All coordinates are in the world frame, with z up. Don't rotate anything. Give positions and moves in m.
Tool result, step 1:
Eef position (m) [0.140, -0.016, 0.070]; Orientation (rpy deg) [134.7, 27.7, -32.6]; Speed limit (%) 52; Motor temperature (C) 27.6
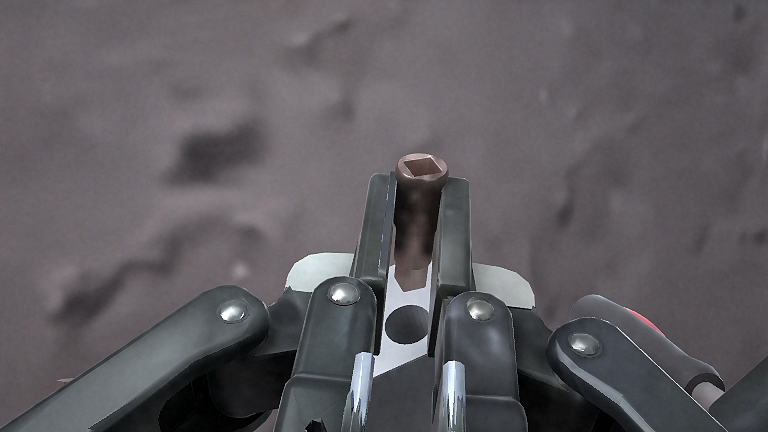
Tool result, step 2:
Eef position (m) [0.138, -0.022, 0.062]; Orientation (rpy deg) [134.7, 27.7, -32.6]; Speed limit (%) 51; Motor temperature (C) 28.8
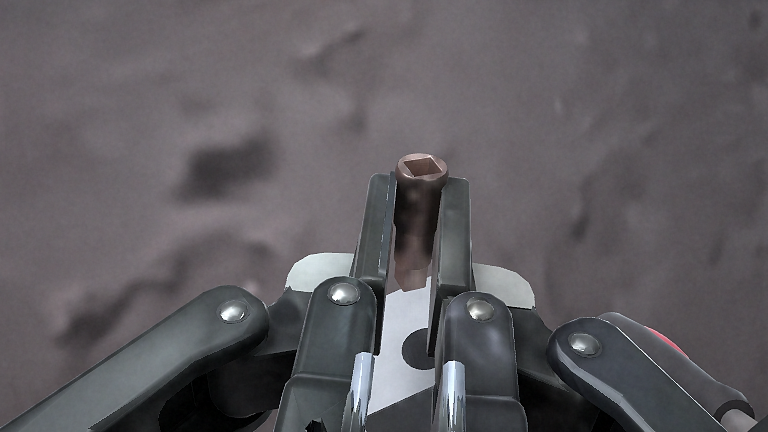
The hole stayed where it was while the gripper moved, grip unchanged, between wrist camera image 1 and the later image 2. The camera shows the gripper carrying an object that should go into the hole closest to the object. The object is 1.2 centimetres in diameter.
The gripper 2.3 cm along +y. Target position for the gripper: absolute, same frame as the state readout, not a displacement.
[0.138, 0.001, 0.062]

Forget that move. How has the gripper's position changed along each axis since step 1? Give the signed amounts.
[-0.002, -0.006, -0.008]
